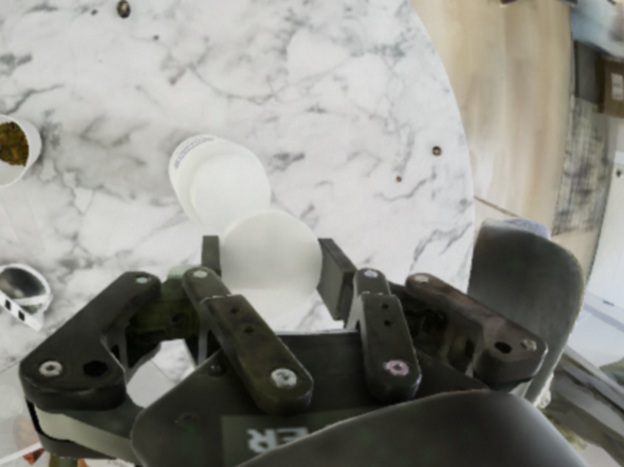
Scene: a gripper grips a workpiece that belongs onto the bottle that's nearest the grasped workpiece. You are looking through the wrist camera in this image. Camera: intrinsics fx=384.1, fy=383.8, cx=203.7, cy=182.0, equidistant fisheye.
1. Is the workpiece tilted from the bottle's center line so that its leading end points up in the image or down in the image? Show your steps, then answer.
Leading end at [265, 260]
10 mm back along its center line: [269, 266]
If it were straight, that would be at [272, 269]
The difference has a component of 3.2 px up in the image
At about 2.13 px/mm, that's 3.2 / 2.13 = 1.5 mm
Its rear end leans asin(1.5 / 10) = 9° that way, so its leading end points down in the image
=> down

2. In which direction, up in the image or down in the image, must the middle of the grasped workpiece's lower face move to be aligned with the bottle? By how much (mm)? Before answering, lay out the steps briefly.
Leading end at [265, 260], bottle at [233, 197]
Gap along the axis ≈ 34.1 mm
Pushed straight on, it lands at [244, 236]
Its miss has a component of 39.6 px down in the image
Scale that way ≈ 1.83 px/mm
Offset = 39.6 / 1.83 = 21.6 mm
=> up, 21.6 mm

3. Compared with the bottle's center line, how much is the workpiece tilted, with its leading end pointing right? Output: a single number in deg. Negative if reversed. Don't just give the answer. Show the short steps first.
Leading end at [265, 260]
10 mm back along its center line: [269, 266]
If it were straight, that would be at [272, 269]
The difference has a component of 3.6 px left
At about 2.2 px/mm, that's 3.6 / 2.2 = 1.6 mm
Its rear end leans asin(1.6 / 10) = 9° that way, so its leading end points right
=> 9
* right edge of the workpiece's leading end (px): [315, 257]
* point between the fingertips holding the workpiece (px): [265, 255]
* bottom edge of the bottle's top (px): [233, 234]
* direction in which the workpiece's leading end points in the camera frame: [-0.01, -0.04, 1.00]
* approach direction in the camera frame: [-0.17, -0.19, 0.97]
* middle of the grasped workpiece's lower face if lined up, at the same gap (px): [253, 215]
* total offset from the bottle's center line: 22.6 mm
